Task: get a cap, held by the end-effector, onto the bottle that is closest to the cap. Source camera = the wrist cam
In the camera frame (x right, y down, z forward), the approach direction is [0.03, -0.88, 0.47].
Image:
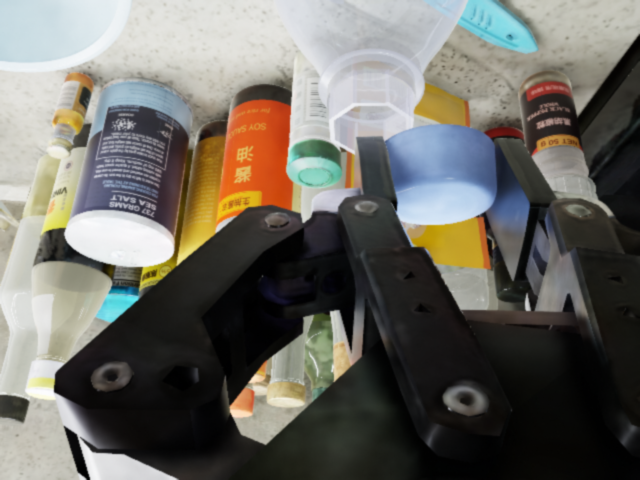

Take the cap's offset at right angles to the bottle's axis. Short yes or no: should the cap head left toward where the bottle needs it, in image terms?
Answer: Yes
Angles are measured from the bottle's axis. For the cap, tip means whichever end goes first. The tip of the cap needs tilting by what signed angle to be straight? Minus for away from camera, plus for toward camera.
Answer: -7°
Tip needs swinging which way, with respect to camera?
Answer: Away from the camera.
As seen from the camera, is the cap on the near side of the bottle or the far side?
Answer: near
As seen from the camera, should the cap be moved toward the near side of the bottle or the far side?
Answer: far
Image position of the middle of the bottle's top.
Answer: [370, 130]
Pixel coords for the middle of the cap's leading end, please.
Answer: [434, 154]
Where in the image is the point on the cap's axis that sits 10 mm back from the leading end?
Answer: [436, 187]
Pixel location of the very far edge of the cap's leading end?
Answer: [432, 180]
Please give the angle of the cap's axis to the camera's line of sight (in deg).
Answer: 62
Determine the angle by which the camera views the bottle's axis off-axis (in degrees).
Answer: 52
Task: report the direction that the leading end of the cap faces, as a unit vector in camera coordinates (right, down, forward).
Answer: [0.01, -0.93, 0.36]
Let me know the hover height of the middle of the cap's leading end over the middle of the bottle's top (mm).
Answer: 16
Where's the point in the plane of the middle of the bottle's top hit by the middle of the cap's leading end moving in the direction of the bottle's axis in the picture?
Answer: [431, 109]
